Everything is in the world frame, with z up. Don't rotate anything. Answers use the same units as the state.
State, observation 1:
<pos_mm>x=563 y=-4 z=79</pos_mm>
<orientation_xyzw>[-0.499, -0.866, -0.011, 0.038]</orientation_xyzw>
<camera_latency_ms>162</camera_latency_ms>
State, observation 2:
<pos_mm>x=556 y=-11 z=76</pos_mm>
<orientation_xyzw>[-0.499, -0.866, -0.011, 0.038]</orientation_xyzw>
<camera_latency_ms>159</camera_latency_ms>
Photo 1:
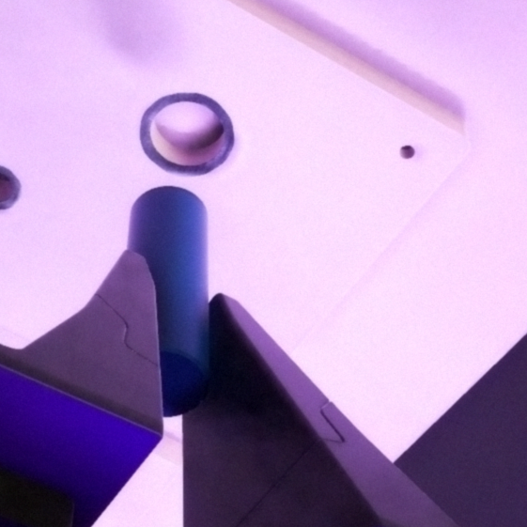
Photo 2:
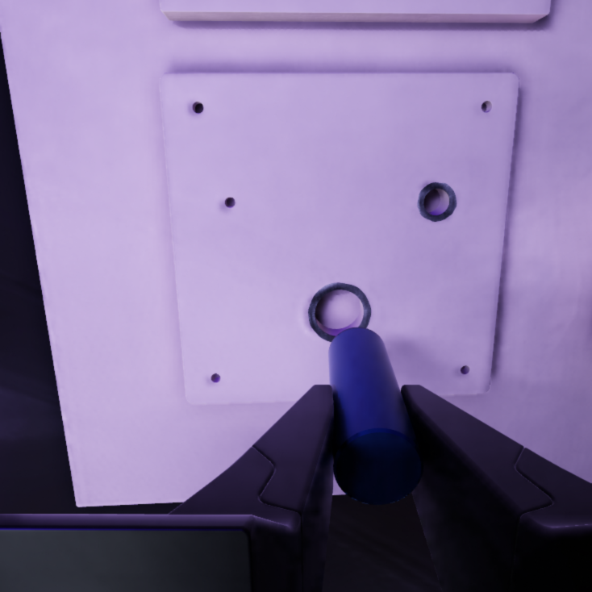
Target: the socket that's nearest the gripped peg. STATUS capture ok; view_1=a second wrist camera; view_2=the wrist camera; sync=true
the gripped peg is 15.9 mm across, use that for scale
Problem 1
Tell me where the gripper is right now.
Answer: x=556 y=-11 z=76
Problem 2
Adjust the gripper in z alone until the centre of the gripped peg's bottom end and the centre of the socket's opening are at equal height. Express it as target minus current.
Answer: x=0 y=0 z=-35
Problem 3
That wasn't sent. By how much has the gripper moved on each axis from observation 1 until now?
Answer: x=-7 y=-7 z=-3
